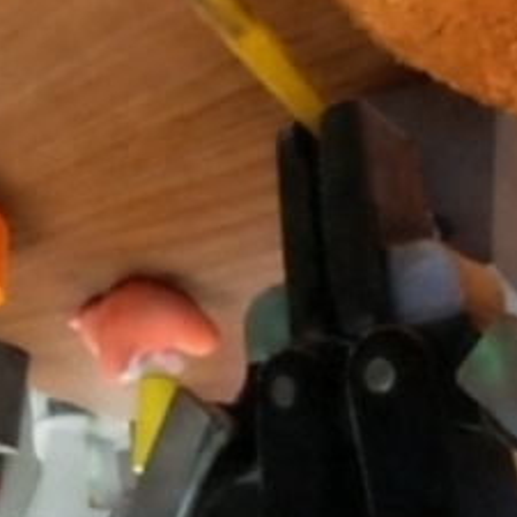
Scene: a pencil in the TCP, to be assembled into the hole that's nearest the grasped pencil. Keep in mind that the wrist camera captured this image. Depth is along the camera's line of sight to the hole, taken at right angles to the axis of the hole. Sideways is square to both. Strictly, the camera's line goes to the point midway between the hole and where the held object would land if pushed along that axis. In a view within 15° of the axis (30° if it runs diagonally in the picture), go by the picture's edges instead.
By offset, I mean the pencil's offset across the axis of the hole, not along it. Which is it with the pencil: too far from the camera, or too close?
Too close to the camera, 3.0 mm.

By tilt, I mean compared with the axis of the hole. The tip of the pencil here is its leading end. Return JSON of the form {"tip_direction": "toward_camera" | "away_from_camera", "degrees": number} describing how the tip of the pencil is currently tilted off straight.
{"tip_direction": "toward_camera", "degrees": 9.7}

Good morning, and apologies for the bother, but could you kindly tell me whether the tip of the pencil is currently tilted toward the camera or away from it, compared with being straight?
Toward

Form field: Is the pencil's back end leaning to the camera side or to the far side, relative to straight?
The back end leans 9.7° to the far side.
